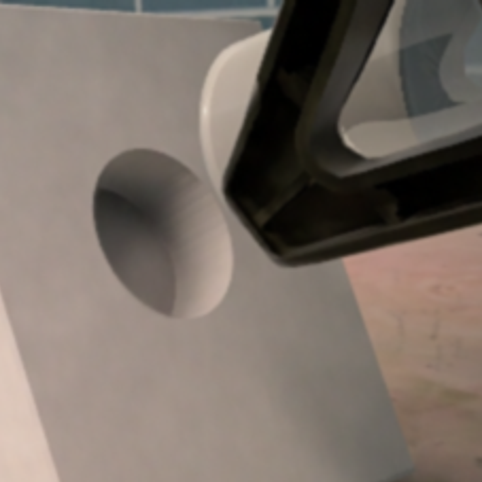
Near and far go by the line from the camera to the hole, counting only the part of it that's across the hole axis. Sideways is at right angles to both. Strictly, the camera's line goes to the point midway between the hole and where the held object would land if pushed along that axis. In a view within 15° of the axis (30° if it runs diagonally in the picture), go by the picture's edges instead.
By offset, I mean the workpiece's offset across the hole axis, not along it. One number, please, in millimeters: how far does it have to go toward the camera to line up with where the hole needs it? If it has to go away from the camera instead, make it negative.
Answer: -2.6 mm
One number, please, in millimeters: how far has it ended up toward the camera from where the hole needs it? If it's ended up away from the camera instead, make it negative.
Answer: +2.6 mm
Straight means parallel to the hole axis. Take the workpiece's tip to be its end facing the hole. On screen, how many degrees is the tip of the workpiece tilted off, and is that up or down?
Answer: 14°, up
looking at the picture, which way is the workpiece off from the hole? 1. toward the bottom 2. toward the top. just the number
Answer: 2
